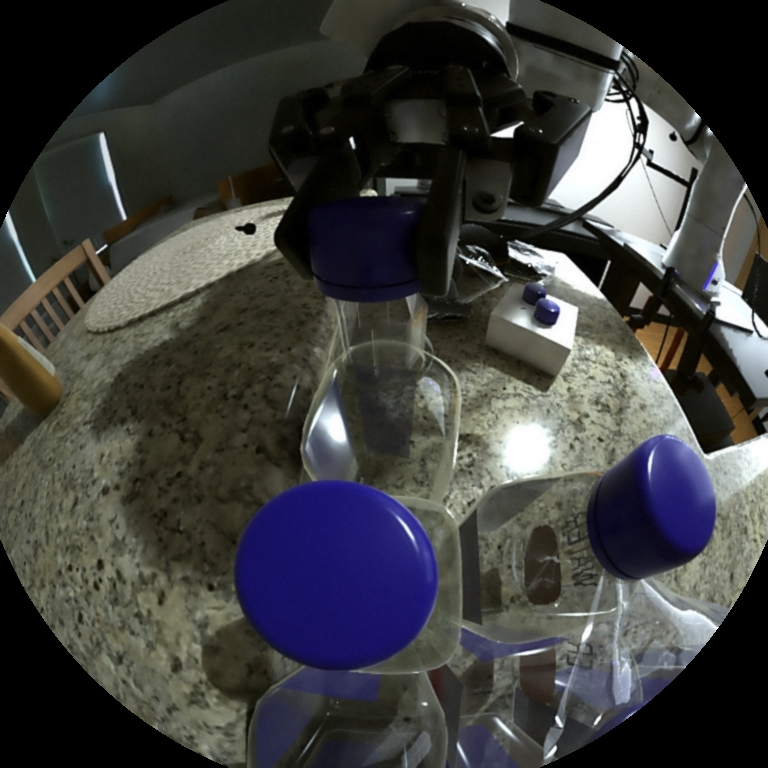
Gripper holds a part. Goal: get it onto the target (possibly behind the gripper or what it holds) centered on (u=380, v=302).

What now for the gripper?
Tilt the part's back end 3.2° toward the camera, pivoting on its leading end. Move the part 1.8 mm right and 2.7 mm toward the camera. Then slide it straight on.
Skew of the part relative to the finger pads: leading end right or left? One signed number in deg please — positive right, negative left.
0.3
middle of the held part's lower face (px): (372, 275)
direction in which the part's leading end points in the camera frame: [0.02, 0.70, 0.71]
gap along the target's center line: 7.1 mm
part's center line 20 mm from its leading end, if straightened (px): (368, 202)
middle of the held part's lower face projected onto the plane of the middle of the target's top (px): (373, 297)
